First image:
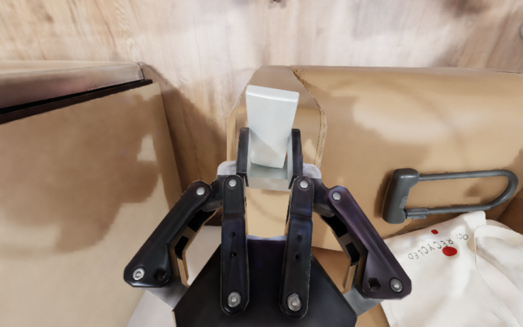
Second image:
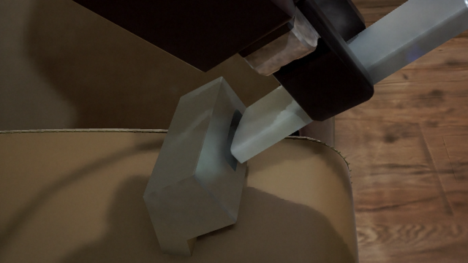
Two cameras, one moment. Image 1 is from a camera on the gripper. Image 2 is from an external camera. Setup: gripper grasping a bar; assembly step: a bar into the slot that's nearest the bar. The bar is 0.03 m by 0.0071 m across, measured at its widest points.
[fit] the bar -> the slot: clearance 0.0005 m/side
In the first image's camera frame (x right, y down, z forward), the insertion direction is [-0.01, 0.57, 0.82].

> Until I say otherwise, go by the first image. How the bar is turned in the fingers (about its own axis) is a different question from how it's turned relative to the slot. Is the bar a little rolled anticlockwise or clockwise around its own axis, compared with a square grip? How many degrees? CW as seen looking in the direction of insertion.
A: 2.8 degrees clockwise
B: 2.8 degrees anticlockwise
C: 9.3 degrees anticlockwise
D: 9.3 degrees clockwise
D
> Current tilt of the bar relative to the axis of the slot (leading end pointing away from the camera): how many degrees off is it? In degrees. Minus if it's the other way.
9.4
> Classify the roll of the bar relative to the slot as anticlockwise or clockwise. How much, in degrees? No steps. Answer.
clockwise, 6.2 degrees
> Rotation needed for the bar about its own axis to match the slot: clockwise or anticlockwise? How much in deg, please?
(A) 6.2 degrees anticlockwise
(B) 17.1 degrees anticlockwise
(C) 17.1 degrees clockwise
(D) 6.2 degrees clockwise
A
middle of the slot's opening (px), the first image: (266, 164)
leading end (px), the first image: (267, 163)
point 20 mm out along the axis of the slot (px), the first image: (266, 151)
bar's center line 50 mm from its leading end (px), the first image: (269, 132)
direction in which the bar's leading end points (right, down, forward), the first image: [-0.01, 0.43, 0.90]
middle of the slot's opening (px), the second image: (235, 137)
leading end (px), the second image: (242, 133)
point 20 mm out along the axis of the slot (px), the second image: (280, 117)
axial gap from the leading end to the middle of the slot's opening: 3.6 mm
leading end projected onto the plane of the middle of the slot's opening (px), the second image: (234, 137)
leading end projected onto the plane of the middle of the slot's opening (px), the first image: (267, 165)
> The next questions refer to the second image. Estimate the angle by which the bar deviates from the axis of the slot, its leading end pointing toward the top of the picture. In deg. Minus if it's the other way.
-7.5
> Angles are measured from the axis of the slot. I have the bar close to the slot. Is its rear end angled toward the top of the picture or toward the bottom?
Top
